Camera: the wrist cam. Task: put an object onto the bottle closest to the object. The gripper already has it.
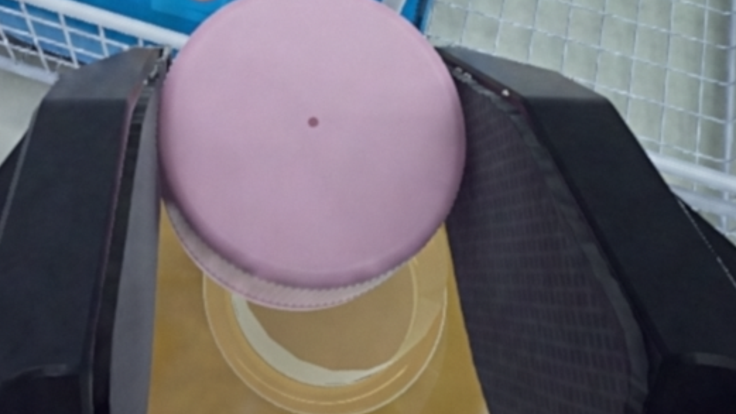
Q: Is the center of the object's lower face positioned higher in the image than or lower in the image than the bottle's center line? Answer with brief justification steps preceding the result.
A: Leading end at [295, 166], bottle at [342, 255]
Gap along the axis ≈ 9.0 mm
Pushed straight on, it lands at [288, 189]
Its miss has a component of 65.8 px toward the top of the picture
Scale that way ≈ 8.8 px/mm
Offset = 65.8 / 8.8 = 7.5 mm
=> higher
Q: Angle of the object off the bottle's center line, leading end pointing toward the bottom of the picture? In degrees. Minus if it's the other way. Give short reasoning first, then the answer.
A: Leading end at [295, 166]
10 mm back along its center line: [304, 144]
If it were straight, that would be at [303, 137]
The difference has a component of 6.2 px toward the bottom of the picture
At about 9.79 px/mm, that's 6.2 / 9.79 = 0.6 mm
Its top leans asin(0.6 / 10) = 3° that way, so its leading end points toward the top of the picture
=> -3
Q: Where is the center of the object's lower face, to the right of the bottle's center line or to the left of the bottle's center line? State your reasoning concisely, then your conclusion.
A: Leading end at [295, 166], bottle at [342, 255]
Gap along the axis ≈ 9.0 mm
Pushed straight on, it lands at [288, 189]
Its miss has a component of 51.3 px left
Scale that way ≈ 8.63 px/mm
Offset = 51.3 / 8.63 = 5.9 mm
=> left
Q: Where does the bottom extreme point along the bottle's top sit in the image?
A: [347, 373]
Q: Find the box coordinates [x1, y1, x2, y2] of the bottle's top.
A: [235, 151, 448, 372]
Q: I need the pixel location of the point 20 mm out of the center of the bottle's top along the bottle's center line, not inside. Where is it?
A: [369, 211]
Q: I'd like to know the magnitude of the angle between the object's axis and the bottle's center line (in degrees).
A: 4°
